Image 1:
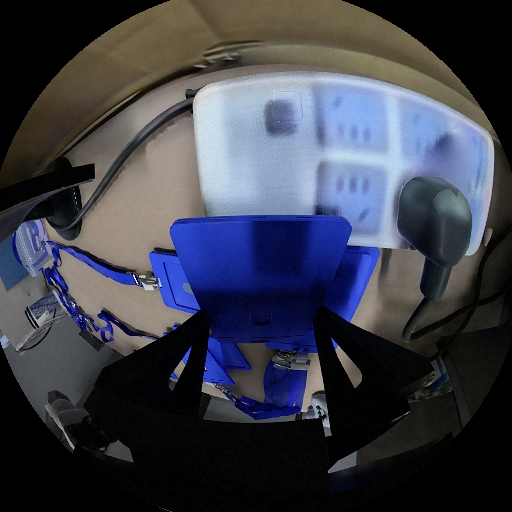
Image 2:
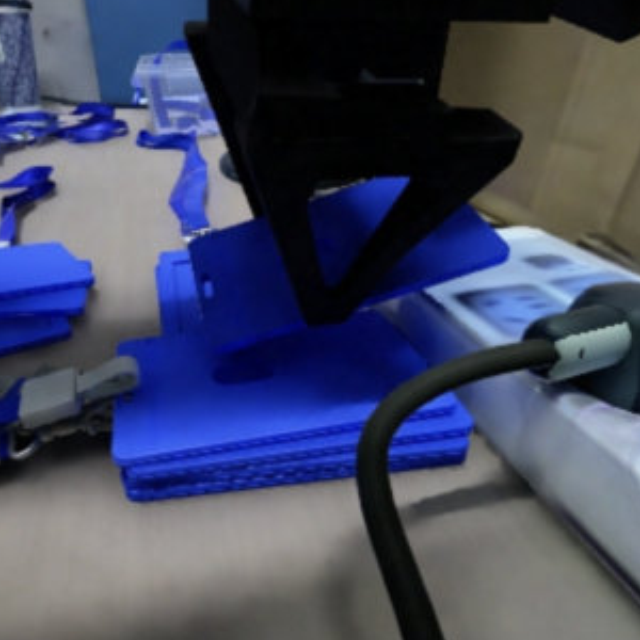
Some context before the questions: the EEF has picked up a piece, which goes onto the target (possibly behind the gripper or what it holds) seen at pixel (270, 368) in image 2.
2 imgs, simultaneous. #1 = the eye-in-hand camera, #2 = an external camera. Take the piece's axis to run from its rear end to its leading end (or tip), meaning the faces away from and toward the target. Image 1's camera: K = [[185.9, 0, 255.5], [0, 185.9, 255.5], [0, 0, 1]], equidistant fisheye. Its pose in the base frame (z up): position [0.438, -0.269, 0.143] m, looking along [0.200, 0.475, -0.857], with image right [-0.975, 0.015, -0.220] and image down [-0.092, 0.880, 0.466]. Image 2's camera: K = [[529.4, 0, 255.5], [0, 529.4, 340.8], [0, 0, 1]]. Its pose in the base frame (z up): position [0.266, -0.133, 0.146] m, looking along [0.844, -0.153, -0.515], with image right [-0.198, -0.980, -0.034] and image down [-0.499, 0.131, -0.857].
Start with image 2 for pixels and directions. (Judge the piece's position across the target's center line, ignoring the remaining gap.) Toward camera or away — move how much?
40.8 mm toward the camera.
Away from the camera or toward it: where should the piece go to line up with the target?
Toward it
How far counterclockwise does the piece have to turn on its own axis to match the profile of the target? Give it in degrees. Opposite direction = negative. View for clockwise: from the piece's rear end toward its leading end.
2
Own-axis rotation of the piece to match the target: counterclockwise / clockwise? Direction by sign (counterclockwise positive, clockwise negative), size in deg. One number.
2
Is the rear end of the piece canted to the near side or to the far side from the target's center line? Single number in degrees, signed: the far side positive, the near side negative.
-17
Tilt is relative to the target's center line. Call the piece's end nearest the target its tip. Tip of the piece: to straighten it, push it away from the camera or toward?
Toward
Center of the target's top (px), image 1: (310, 313)
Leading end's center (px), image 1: (261, 301)
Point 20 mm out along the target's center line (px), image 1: (309, 334)
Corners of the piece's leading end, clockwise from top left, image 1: (170, 218), (350, 215), (302, 335), (217, 338)
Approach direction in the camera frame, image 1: [0.22, -0.47, 0.86]
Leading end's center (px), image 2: (331, 253)
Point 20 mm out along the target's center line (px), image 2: (269, 319)
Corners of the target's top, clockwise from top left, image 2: (115, 340), (378, 307), (464, 404), (109, 461)
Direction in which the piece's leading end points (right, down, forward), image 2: [0.23, 0.66, 0.71]
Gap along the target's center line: 27.5 mm
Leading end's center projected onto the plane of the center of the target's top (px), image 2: (329, 315)
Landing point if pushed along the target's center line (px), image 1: (269, 274)
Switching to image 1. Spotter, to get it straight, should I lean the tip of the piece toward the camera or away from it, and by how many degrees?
Away from the camera, 15°
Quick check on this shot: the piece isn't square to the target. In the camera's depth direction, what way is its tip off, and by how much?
Toward the camera, 15°
